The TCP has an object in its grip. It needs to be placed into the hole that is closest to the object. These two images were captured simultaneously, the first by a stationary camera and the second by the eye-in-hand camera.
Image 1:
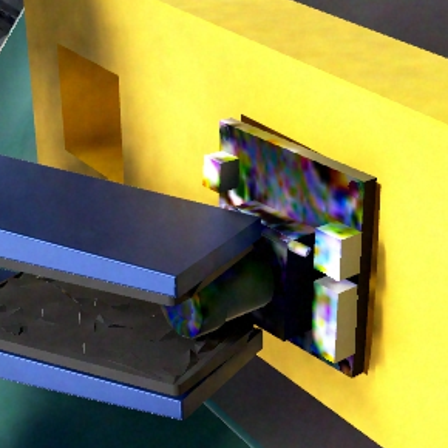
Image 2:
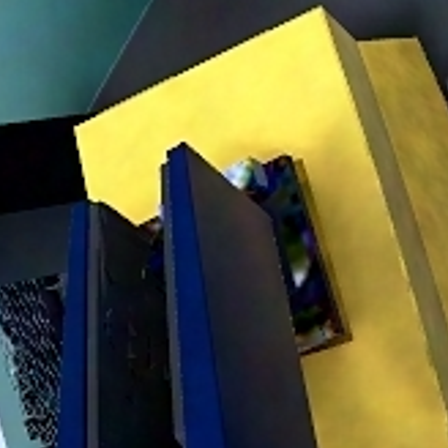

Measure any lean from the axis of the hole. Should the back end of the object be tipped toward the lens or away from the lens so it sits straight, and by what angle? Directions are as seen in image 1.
Away from the lens, 4°
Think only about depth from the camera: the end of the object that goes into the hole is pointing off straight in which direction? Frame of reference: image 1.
Away from the camera
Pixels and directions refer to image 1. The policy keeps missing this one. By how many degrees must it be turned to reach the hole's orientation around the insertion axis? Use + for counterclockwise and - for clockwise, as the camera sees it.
-2°
